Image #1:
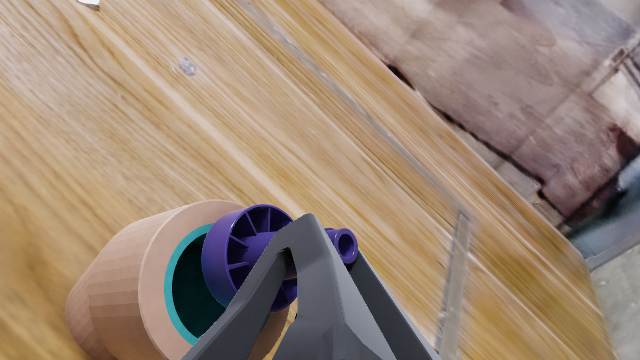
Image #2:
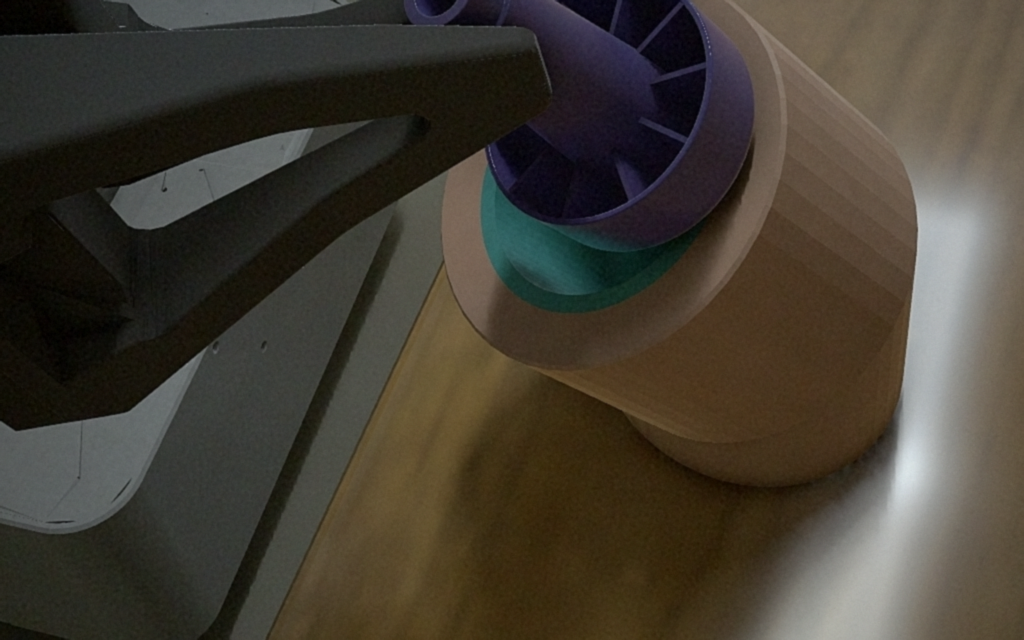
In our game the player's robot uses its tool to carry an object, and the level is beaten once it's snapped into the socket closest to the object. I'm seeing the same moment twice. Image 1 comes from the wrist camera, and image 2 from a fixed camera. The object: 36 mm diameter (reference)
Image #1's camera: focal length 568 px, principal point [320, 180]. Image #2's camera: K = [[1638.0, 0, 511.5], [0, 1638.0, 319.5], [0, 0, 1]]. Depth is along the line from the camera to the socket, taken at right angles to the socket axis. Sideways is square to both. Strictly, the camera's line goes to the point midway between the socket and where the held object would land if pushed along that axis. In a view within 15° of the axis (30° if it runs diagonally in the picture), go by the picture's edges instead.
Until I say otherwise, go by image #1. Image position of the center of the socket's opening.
[223, 286]

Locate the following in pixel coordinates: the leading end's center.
[240, 261]

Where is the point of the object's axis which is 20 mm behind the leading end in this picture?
[278, 256]

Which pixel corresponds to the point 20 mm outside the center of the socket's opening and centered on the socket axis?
[257, 283]

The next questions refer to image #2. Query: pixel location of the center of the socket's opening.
[599, 169]

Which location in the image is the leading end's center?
[649, 137]

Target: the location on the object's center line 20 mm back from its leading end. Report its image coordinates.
[574, 84]

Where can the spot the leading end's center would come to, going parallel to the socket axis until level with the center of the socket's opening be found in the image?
[657, 143]

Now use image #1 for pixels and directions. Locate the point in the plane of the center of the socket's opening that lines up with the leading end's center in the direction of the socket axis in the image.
[236, 262]

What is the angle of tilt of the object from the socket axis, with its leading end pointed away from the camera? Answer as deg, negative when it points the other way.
-4

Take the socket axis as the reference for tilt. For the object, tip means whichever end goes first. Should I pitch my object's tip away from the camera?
Yes.

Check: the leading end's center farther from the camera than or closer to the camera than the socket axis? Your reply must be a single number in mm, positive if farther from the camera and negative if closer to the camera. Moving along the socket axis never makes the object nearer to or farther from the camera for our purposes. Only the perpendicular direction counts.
6.4

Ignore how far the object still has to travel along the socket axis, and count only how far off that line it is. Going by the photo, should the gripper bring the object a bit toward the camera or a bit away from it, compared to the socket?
A bit toward the camera, 6.4 mm.

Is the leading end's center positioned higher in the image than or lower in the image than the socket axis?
higher

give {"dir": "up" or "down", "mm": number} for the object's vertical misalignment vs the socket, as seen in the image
{"dir": "up", "mm": 7.8}

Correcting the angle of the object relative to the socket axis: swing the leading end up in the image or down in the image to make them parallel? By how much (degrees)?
0°

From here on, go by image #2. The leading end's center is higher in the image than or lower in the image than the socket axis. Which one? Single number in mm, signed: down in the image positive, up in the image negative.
-7.7

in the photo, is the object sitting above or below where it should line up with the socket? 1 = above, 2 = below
1
